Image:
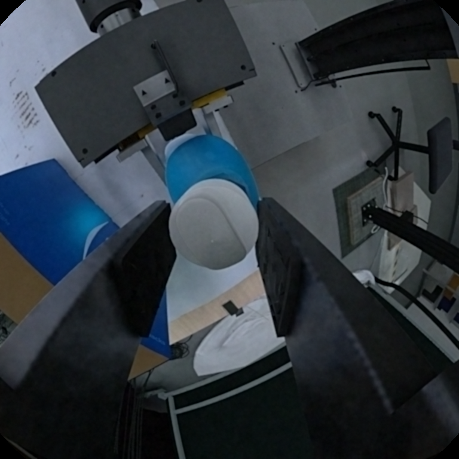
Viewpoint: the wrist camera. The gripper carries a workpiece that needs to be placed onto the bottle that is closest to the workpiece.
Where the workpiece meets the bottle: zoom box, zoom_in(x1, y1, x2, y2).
zoom_in(120, 150, 280, 310)
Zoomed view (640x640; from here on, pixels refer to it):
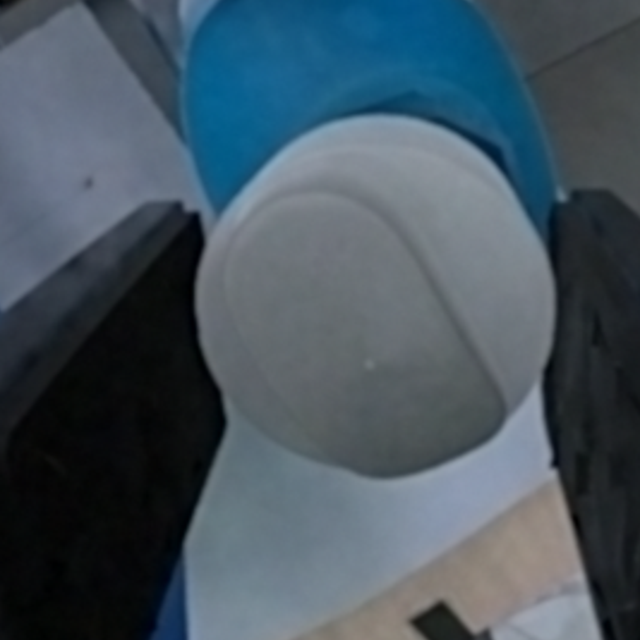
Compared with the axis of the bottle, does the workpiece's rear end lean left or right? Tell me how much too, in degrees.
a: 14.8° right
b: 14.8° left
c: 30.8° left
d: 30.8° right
b
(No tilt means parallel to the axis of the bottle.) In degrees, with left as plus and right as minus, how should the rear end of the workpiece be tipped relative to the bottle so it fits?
-14.8°
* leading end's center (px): (380,263)
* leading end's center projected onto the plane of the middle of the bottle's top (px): (356,225)
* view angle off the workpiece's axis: 19.1°
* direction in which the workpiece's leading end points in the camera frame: [-0.02, -0.39, 0.92]
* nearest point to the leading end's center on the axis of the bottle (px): (463,247)
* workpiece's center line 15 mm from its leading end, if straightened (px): (417,319)
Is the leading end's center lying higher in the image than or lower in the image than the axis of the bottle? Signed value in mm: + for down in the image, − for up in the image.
0.9
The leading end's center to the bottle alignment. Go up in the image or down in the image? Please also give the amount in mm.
0.9 mm up
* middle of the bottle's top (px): (429,212)
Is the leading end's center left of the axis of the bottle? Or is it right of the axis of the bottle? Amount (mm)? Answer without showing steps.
9.1 mm left
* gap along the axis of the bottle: 13.5 mm
